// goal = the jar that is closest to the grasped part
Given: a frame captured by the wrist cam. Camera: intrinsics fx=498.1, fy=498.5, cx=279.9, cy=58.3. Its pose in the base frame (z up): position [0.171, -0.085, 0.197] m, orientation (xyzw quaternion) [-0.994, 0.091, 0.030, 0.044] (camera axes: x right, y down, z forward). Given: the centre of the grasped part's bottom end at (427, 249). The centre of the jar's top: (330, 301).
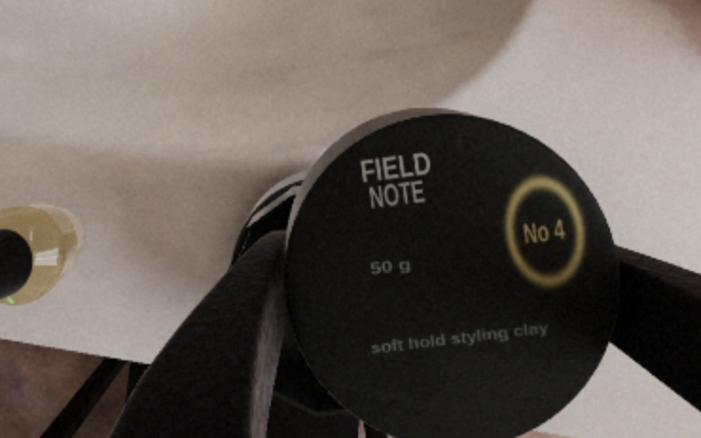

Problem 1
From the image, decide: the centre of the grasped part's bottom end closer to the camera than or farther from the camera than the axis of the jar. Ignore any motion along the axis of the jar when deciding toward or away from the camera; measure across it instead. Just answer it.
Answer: closer

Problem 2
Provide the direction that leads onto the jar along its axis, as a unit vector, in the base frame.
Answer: [0.00, 0.00, -1.00]

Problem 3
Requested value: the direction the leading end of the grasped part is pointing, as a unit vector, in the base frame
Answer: [-0.03, 0.07, -1.00]

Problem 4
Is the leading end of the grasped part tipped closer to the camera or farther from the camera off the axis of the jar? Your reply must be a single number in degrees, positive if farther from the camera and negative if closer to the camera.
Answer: -4

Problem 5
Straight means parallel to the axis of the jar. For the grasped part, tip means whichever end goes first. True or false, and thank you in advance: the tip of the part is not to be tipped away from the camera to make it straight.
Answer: False

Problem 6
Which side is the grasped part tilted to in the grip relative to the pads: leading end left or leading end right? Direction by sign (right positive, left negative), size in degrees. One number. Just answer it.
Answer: 0

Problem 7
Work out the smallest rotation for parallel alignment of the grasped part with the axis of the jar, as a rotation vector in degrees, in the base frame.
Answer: [-4, -1, 0]

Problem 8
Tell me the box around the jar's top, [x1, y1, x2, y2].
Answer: [224, 189, 442, 416]

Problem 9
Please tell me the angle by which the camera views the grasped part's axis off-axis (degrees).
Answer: 24

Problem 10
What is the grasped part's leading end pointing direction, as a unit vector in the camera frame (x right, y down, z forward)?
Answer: [0.03, 0.01, 1.00]

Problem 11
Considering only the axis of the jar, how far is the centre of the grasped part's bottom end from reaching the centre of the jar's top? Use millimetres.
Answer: 21.3 mm

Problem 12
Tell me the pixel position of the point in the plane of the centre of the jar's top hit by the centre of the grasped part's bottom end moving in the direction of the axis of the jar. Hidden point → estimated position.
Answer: (411, 228)

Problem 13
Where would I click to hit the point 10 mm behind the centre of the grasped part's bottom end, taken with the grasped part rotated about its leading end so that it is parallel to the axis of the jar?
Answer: (437, 262)
